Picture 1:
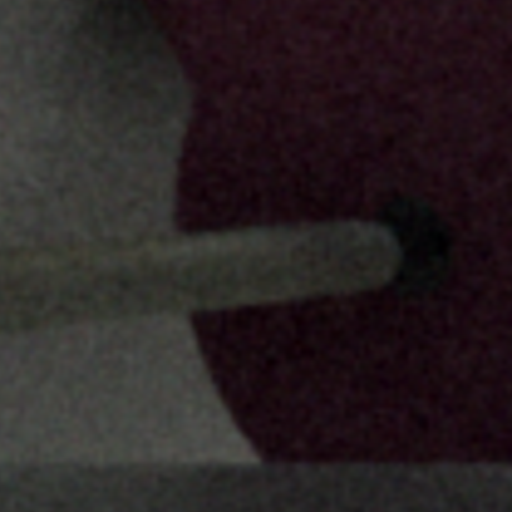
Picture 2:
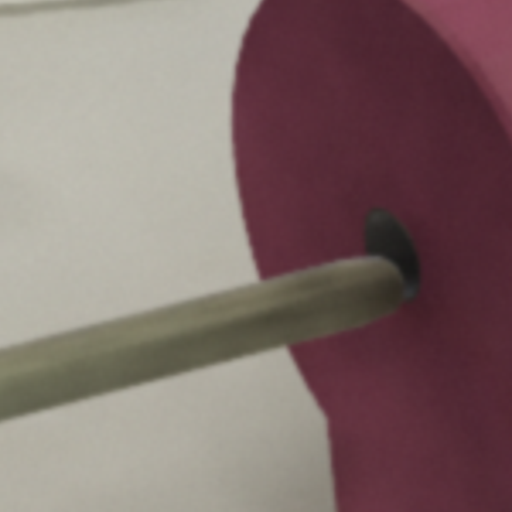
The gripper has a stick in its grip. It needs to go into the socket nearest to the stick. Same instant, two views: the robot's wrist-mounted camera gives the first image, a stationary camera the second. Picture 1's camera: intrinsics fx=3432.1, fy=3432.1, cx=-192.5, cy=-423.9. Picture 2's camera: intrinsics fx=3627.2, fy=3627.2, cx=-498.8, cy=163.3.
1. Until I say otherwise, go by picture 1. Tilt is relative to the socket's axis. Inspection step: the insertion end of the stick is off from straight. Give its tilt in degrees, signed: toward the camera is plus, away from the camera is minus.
-5°
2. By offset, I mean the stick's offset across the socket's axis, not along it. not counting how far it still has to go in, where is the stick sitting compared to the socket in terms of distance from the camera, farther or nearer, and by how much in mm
farther, 1.8 mm
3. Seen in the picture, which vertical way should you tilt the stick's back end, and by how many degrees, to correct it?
Down, 2°
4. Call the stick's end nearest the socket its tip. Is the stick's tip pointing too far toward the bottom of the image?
Yes
